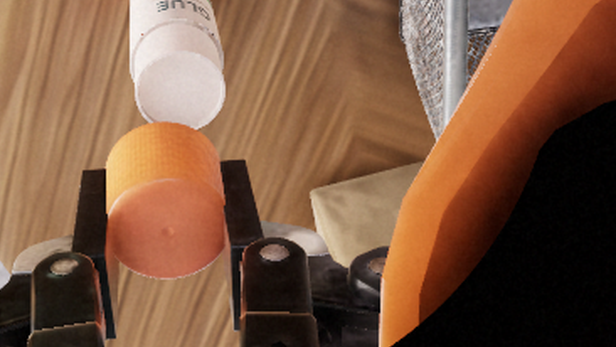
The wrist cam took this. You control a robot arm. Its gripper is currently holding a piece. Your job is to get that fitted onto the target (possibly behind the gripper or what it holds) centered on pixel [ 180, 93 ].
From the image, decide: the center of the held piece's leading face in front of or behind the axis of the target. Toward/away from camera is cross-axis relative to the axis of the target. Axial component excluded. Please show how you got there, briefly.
Leading end at [163, 172], target at [180, 93]
Gap along the axis ≈ 28.3 mm
Pushed straight on, it lands at [160, 118]
Its miss has a component of 23.7 px away from the viewer
Scale that way ≈ 3.37 px/mm
Offset = 23.7 / 3.37 = 7.0 mm
Answer: behind
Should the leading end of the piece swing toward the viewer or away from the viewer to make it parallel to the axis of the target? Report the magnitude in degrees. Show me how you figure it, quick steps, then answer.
Leading end at [163, 172]
20 mm back along its center line: [166, 220]
If it were straight, that would be at [166, 219]
The difference has a component of 0.7 px away from the viewer
At about 3.8 px/mm, that's 0.7 / 3.8 = 0.2 mm
Its back end leans asin(0.2 / 20) = 1° that way, so its leading end points toward the viewer
Answer: 1° away
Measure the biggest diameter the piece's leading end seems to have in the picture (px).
116
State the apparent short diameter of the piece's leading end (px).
98
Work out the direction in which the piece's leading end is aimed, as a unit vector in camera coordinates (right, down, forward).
[-0.01, -0.52, 0.85]
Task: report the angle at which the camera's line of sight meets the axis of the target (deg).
25
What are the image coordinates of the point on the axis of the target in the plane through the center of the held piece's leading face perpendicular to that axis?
[186, 144]
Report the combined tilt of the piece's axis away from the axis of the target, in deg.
1
